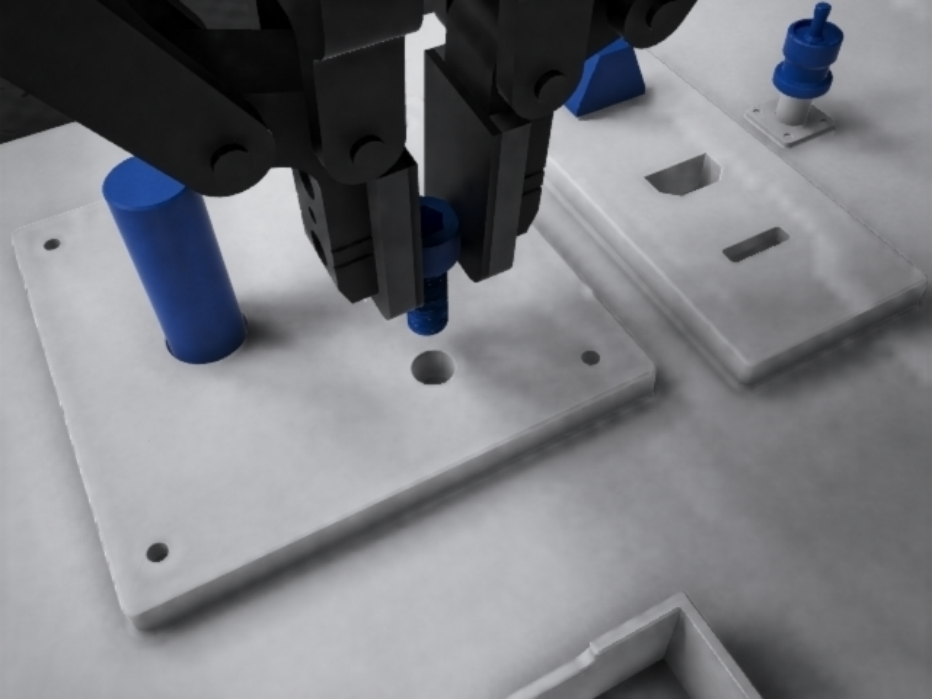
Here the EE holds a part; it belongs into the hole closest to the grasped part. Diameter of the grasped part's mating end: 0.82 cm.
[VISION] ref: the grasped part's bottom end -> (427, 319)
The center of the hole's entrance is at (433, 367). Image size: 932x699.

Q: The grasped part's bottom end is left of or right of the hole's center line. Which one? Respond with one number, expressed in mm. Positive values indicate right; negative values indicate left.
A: -0.3
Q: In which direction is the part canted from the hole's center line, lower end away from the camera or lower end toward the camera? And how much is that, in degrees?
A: 4 degrees away
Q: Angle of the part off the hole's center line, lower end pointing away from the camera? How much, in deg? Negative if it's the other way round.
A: 4
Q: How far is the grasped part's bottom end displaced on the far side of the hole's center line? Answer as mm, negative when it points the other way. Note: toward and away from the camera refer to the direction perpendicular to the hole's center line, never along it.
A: 5.3
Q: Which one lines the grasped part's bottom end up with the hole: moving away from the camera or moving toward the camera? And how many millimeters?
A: 5.3 mm toward
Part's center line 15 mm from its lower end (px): (425, 270)
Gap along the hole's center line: 8.6 mm
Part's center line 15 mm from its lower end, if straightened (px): (422, 266)
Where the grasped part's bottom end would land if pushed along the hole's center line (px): (430, 347)
